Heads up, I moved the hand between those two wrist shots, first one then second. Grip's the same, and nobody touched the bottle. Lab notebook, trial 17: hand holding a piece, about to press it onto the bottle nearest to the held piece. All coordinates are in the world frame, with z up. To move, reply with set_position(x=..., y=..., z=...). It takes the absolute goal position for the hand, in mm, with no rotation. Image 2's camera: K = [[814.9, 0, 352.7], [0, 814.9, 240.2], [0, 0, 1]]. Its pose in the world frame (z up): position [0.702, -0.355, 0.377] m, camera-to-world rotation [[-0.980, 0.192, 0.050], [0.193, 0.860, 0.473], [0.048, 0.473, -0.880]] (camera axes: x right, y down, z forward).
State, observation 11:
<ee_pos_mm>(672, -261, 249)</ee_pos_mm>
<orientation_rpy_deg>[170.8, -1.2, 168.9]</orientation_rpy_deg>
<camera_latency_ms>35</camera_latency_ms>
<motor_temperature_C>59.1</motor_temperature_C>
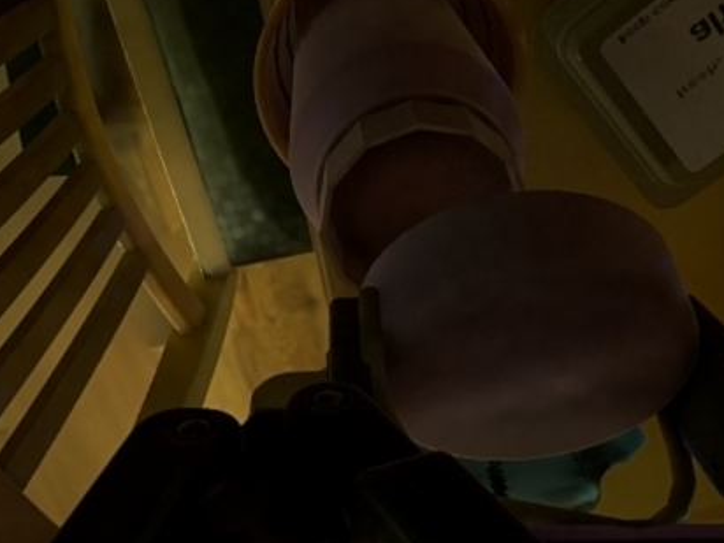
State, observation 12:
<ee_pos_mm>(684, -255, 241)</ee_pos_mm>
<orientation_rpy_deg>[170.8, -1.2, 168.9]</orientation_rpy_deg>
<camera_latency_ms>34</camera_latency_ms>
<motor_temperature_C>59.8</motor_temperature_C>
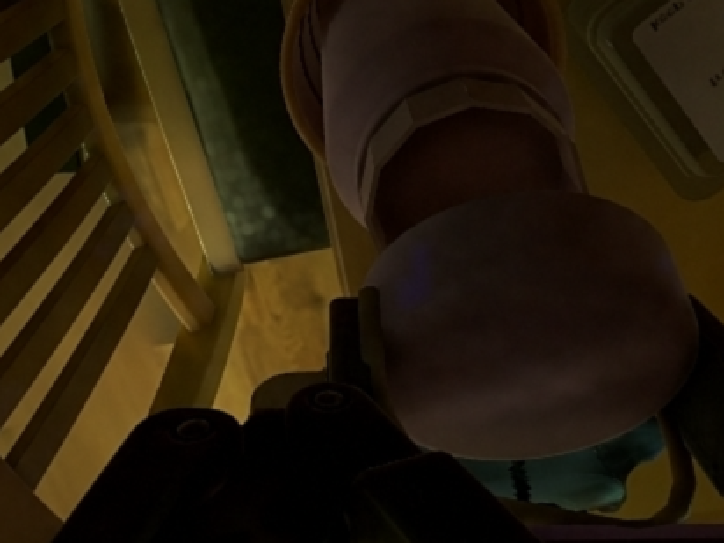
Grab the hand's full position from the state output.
(684, -255, 241)
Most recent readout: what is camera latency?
34 ms
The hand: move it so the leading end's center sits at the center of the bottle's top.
set_position(x=684, y=-255, z=200)
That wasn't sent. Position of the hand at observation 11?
(672, -261, 249)
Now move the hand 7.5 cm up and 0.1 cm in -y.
set_position(x=684, y=-256, z=316)
